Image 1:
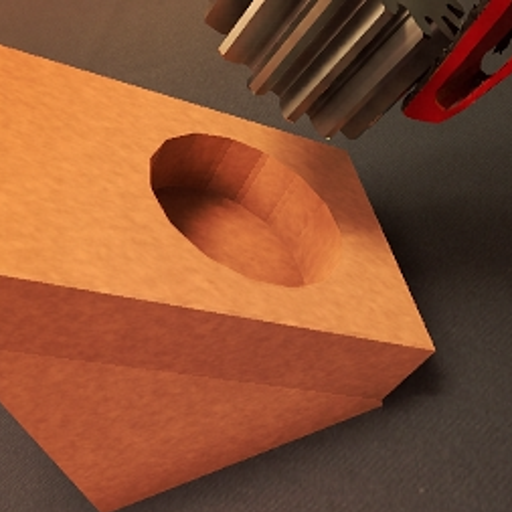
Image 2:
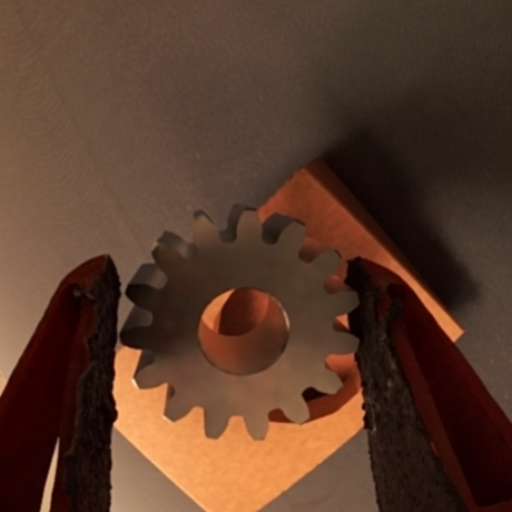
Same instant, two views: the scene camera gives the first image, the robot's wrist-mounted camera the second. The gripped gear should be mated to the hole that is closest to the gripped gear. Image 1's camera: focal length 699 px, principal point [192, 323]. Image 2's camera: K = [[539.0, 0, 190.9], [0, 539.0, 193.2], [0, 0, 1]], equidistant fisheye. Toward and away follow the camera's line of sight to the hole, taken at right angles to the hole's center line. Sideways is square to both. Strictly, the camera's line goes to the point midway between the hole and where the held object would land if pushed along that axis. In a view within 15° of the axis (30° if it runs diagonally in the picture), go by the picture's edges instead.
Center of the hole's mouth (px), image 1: [249, 204]
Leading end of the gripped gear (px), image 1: [290, 57]
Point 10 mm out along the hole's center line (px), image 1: [273, 166]
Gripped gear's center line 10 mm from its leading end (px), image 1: [324, 17]
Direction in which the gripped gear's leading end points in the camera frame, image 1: [-0.53, 0.48, 0.71]
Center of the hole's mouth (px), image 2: [292, 348]
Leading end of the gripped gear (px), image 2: [233, 301]
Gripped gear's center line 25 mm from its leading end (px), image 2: [243, 332]
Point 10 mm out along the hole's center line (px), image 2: [292, 360]
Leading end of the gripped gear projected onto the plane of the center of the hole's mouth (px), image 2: [242, 285]
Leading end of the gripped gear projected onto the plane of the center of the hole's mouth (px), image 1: [241, 143]
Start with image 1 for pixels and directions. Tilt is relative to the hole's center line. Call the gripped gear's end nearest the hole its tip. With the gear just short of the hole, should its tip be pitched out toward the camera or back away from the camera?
Out toward the camera
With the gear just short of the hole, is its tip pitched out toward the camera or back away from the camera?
Back away from the camera
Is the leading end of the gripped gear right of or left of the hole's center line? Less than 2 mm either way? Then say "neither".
Left
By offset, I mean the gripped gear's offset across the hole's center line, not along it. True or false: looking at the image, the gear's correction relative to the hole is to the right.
True
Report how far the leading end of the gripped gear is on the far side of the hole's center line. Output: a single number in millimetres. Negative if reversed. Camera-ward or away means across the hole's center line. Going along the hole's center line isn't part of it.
19.6
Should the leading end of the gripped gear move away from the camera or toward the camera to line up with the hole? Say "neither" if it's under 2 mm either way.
Toward
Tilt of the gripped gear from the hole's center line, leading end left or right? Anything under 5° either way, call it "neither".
Left
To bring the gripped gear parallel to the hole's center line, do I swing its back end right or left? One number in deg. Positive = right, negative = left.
-9.9
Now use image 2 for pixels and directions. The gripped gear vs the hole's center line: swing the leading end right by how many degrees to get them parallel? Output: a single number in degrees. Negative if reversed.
10.5
